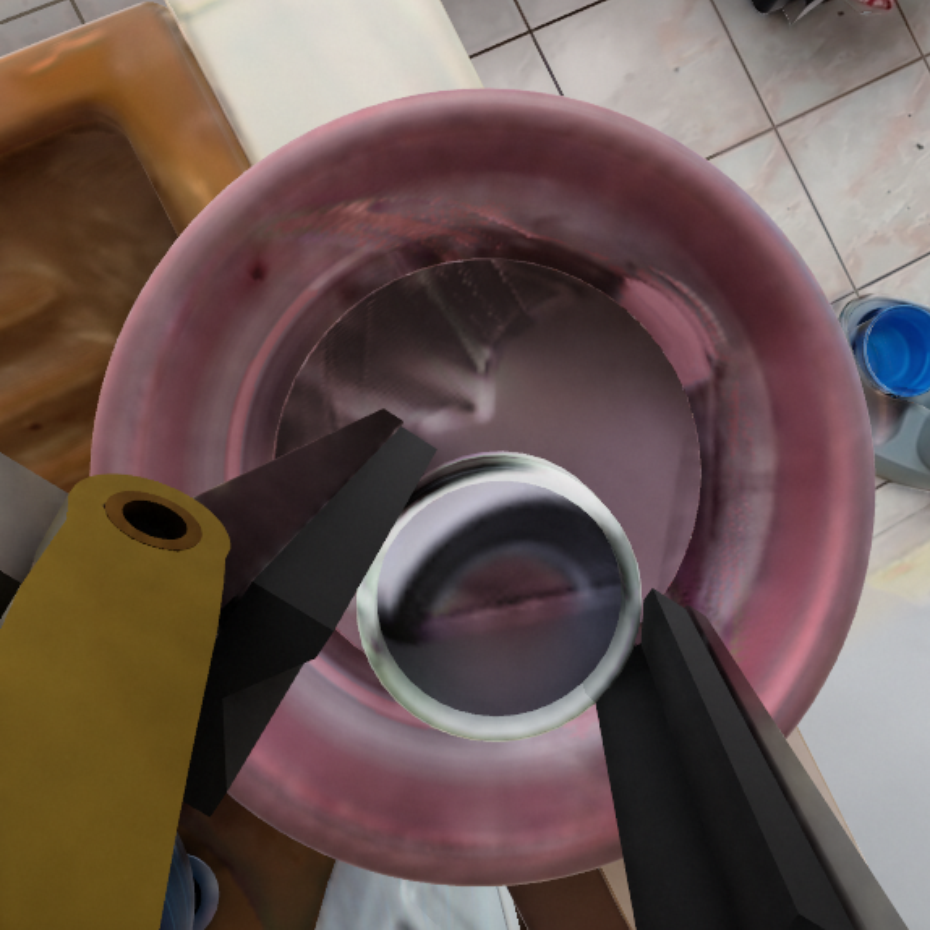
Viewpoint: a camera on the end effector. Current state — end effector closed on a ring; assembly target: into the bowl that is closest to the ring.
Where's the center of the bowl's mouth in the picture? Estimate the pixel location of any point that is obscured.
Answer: (516, 469)
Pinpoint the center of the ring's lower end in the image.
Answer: (497, 575)
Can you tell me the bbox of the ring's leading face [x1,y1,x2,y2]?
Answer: [370, 451, 621, 697]
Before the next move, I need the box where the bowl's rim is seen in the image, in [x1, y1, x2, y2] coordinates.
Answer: [138, 117, 849, 839]
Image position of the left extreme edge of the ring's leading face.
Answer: (370, 576)
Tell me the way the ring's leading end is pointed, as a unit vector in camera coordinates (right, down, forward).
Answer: [-0.07, -0.07, 1.00]
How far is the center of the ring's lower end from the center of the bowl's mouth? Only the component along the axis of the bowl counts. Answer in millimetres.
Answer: Unclear from nearly end-on: about 5 to 20 mm. A side view would help.
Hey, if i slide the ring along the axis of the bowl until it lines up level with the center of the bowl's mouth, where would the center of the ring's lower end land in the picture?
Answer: (493, 566)
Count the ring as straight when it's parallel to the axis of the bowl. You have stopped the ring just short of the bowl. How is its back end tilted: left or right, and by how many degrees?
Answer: Left, 3°
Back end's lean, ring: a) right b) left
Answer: b
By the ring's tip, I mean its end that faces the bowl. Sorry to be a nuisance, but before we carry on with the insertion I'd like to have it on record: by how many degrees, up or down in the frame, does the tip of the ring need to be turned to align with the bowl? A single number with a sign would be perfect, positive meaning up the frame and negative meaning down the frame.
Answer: -6°
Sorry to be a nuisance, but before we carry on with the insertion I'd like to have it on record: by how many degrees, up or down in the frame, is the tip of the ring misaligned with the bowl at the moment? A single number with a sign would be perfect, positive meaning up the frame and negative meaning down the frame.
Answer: +6°
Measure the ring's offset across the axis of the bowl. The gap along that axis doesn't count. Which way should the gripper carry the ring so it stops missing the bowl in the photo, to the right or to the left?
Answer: It should carry it to the right.
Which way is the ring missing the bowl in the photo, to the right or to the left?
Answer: It's missing it to the left.
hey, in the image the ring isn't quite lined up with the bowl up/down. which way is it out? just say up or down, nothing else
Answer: down
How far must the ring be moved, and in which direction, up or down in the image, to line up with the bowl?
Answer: 20 mm up
